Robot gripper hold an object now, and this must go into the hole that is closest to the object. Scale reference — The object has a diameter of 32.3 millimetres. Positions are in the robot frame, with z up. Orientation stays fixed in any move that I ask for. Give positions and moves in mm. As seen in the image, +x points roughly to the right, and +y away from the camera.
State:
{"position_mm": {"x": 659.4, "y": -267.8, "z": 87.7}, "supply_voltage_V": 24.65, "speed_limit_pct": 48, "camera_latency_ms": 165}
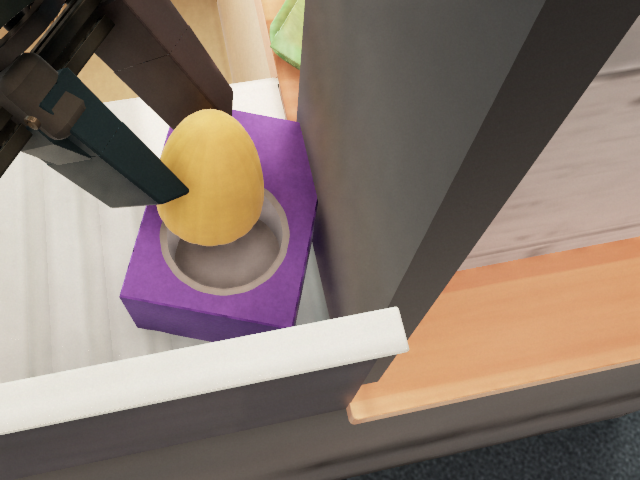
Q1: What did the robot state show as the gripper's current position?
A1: {"x": 659.4, "y": -267.8, "z": 87.7}

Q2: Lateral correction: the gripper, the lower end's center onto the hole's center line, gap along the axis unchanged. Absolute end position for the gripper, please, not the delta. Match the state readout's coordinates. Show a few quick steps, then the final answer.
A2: Now at {"x": 659.4, "y": -267.8, "z": 87.7}
Move by {"x": 4.3, "y": -10.1, "z": 0.0}
x: 659.4 + 4.3 = 663.7
y: -267.8 - 10.1 = -277.9
z: 87.7 + 0.0 = 87.7
So: {"x": 663.7, "y": -277.9, "z": 87.7}

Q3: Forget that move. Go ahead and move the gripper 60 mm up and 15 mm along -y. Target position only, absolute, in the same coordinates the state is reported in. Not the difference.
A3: {"x": 659.4, "y": -282.8, "z": 147.7}
